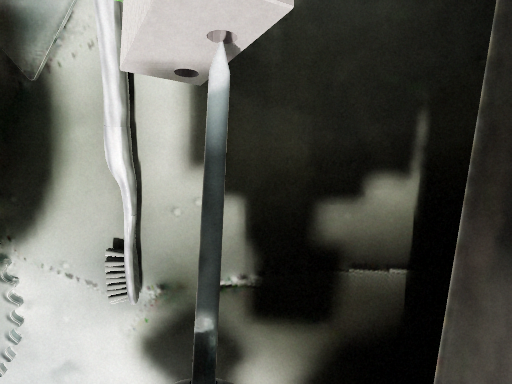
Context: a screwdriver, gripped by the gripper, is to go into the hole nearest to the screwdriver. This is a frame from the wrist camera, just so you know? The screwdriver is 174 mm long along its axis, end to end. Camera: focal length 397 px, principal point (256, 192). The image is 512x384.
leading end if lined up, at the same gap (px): (221, 48)
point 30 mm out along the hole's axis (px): (217, 152)
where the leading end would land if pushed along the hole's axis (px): (221, 30)
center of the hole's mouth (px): (222, 37)
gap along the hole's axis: 3.1 mm
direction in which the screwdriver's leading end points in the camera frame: [0.03, -0.98, 0.18]
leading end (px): (221, 42)
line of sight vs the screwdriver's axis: 59°

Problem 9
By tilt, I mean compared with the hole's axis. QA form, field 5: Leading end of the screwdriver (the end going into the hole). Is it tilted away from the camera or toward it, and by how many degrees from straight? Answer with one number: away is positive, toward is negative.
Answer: 7°

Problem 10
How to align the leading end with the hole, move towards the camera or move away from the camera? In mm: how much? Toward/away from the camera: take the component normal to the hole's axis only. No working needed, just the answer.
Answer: 3.5 mm away

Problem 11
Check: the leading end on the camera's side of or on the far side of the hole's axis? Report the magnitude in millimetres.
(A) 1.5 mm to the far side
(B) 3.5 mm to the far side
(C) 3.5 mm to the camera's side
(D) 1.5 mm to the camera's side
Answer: C
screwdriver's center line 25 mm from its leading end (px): (216, 139)

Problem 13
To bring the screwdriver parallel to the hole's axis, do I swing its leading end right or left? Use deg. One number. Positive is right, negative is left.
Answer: 0
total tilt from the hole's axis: 7°
